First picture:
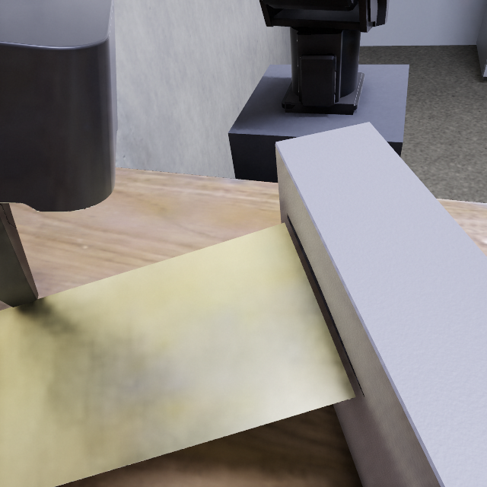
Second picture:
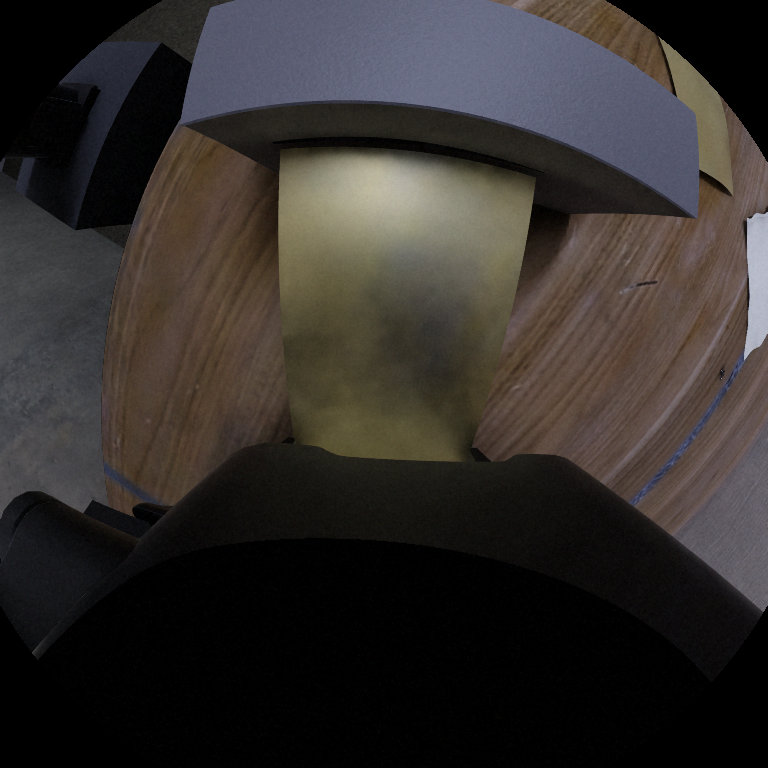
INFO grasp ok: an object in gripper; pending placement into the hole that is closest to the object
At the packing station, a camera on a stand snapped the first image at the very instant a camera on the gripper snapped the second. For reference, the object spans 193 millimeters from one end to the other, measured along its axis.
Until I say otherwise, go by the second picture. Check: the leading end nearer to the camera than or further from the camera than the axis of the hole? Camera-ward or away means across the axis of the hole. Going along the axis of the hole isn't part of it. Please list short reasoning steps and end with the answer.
The second picture: leading end at (413, 151), hole at (413, 142)
The first picture: leading end at (313, 292), hole at (318, 285)
Let g be the gap along the axis, d the offset away from the second picture's camera, and s the offset to the right in the second picture
s ≈ 0.1 mm
In the second picture it looks 2.7 mm out along the axis: 0.95 g + 0.32 d = 2.7
In the first picture it looks 2.1 mm across the axis (down is positive): 0.66 d + 0.75 s = 2.1
Solving: g = 1.8 mm, d = 3.1 mm
=> further
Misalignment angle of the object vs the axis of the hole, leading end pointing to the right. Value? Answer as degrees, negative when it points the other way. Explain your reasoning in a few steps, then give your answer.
Leading end at (413, 151)
50 mm back along its center line: (398, 302)
If it were straight, that would be at (398, 306)
The difference has a component of 0.6 px to the left
At about 3.09 px/mm, that's 0.6 / 3.09 = 0.2 mm
Its tail end leans asin(0.2 / 50) = 0° that way
=> 0
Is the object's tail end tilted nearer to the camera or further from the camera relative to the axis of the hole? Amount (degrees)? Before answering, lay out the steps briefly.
If it were straight, the object would be seen about 73° from end-on
It's seen about 78° from end-on
Its tail end leans 78 - 73 = 5° further from the camera, so its leading end points nearer to the camera
=> 5° further
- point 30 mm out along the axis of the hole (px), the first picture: (237, 304)
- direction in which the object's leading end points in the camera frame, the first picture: [0.96, -0.29, -0.02]
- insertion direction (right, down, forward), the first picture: [0.97, -0.22, 0.05]
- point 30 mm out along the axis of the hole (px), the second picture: (405, 237)
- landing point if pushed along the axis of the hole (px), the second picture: (413, 145)
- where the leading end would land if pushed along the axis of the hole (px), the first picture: (318, 291)
